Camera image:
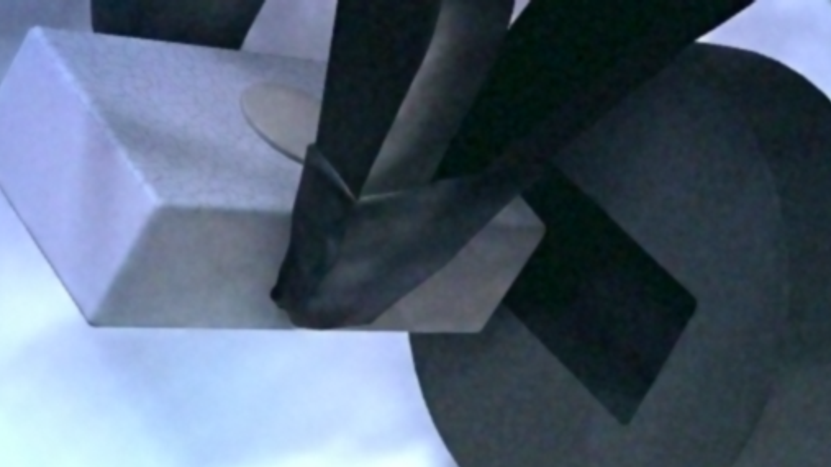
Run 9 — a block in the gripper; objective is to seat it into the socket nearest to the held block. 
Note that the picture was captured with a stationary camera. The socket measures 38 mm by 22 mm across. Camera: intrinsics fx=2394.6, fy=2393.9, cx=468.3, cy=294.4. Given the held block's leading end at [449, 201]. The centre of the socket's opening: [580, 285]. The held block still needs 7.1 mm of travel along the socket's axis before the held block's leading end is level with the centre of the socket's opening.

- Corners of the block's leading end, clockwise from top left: [419, 69], [552, 229], [481, 336], [355, 174]
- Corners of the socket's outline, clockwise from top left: [536, 147], [699, 302], [626, 429], [471, 270]
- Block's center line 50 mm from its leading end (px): [180, 182]
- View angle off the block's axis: 45 degrees
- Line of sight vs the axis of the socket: 42 degrees
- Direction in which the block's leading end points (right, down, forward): [0.70, 0.02, 0.71]
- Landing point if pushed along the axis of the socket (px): [484, 203]
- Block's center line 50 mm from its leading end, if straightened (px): [179, 183]
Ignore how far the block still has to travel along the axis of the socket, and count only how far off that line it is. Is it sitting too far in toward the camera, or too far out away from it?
Too far out away from it
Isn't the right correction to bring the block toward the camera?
Yes
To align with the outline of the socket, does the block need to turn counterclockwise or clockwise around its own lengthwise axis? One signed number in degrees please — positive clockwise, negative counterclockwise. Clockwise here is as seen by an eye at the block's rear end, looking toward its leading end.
-6
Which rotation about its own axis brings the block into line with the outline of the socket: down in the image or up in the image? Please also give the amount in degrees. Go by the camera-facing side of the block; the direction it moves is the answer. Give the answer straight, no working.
Up, 6 degrees
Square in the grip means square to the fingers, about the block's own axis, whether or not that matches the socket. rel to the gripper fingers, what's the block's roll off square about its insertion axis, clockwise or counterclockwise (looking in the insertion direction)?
clockwise
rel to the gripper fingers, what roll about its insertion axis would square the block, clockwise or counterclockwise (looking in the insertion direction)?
counterclockwise
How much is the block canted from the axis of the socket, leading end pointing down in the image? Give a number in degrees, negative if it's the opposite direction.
0
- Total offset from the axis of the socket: 22.9 mm
